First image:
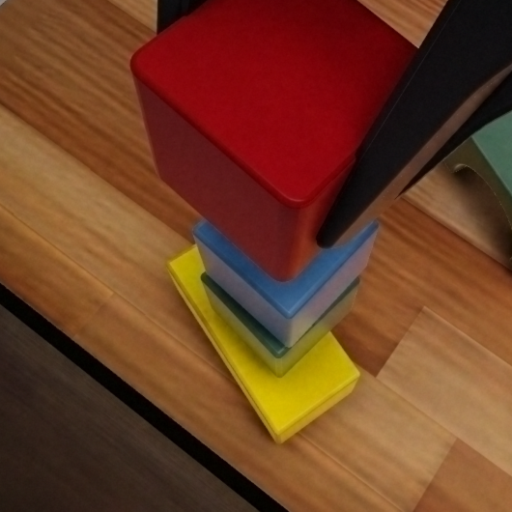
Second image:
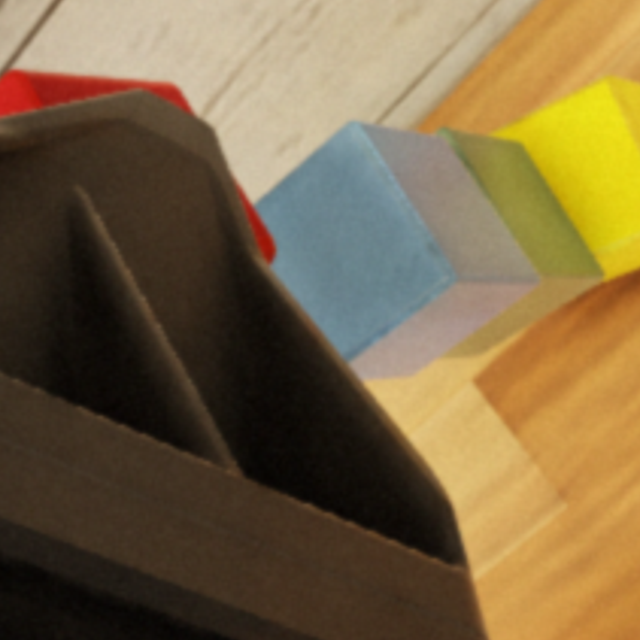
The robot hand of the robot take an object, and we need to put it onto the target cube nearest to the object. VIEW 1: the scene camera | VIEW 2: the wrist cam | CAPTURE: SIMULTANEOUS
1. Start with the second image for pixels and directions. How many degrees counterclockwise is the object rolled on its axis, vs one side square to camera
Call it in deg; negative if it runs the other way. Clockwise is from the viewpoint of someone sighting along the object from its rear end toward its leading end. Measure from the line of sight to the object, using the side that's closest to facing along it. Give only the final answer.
34

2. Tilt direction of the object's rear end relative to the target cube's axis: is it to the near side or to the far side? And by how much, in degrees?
0°

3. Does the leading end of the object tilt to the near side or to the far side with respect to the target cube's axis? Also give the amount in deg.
0°

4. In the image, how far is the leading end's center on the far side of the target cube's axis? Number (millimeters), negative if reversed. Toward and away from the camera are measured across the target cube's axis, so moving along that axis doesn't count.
4.2

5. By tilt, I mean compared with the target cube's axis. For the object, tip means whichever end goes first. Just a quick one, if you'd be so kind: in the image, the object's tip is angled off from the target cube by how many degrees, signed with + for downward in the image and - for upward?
-4°

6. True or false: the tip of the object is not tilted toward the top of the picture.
False

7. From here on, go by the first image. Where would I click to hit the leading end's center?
(278, 169)

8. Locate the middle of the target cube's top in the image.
(286, 226)

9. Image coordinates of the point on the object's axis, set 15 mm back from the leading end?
(283, 122)

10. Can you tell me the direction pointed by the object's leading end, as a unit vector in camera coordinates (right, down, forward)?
[-0.16, 0.41, 0.90]

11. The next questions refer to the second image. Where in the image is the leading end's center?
(158, 228)

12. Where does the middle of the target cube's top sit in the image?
(331, 251)

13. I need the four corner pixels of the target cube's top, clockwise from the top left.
(223, 228), (349, 116), (456, 277), (312, 387)

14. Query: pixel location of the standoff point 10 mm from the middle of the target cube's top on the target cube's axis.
(293, 249)

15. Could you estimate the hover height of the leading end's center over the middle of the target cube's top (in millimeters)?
35.6

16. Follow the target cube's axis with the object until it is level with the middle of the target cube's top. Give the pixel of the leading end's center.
(308, 237)

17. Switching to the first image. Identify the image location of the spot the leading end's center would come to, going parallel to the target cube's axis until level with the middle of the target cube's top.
(281, 245)
